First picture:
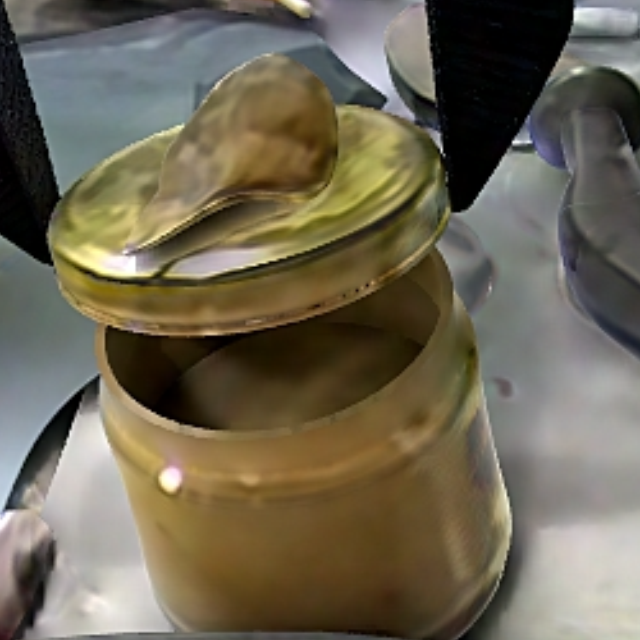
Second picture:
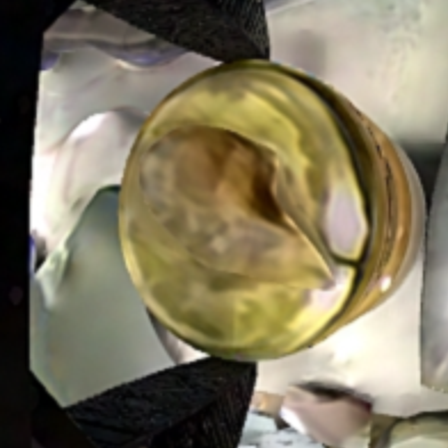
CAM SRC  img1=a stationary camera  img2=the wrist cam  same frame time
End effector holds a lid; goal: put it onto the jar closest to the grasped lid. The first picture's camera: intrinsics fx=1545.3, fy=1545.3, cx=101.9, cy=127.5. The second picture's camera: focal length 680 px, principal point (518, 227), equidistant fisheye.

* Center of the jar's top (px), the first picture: (269, 307)
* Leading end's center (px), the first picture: (249, 228)
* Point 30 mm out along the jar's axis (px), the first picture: (240, 196)
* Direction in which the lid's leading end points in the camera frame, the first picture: [0.23, 0.90, 0.37]
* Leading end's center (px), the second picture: (251, 211)
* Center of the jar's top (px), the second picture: (274, 212)
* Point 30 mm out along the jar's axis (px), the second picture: (242, 210)
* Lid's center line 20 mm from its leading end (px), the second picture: (216, 209)
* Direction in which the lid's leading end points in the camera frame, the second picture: [0.09, 0.00, 1.00]
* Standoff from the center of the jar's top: 21.3 mm
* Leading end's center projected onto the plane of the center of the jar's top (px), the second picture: (273, 212)
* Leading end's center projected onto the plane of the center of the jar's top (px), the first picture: (269, 306)
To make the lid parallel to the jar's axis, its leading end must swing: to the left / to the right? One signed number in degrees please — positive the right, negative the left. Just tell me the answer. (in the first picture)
2
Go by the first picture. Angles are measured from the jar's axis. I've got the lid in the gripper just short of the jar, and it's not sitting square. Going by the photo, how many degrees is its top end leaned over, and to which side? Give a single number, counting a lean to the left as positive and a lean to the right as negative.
-2°
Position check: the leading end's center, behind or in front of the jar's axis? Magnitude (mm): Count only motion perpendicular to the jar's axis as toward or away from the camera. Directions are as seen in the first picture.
0.3 mm behind
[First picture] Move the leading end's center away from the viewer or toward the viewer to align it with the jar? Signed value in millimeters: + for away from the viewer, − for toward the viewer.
-0.3
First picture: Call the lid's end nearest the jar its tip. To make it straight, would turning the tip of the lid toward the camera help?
No
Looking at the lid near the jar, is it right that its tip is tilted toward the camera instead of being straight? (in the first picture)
Yes
